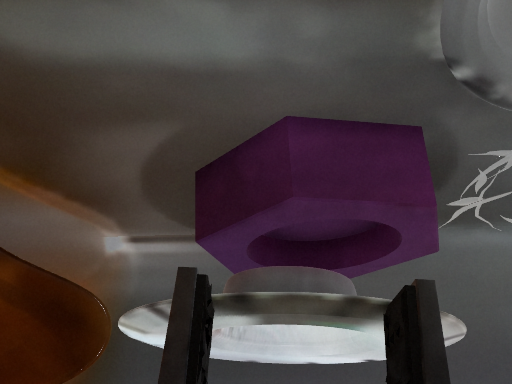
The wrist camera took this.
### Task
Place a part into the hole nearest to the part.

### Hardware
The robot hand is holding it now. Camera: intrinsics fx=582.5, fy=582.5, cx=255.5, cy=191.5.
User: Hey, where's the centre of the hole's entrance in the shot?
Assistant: (323, 248)
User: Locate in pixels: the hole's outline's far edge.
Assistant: (323, 270)
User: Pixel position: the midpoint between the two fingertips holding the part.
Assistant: (301, 294)
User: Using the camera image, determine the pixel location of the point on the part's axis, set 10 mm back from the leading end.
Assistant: (289, 313)
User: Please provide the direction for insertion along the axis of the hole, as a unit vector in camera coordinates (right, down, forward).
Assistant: [-0.05, -0.91, 0.42]
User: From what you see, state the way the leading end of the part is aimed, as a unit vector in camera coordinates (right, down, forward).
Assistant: [0.03, -0.91, 0.41]
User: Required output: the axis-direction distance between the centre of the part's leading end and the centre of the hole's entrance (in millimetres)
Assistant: 10.6
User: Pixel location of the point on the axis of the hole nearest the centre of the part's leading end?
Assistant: (326, 279)
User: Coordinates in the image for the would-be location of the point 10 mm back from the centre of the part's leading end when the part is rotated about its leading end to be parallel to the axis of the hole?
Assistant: (291, 313)
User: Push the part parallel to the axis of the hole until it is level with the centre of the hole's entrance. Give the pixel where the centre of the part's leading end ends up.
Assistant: (287, 251)
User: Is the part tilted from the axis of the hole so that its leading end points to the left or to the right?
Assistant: Right
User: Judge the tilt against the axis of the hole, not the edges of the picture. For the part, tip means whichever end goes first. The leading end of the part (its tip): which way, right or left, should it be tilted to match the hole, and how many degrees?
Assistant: Left, 4°
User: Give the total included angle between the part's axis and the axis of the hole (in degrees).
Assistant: 5
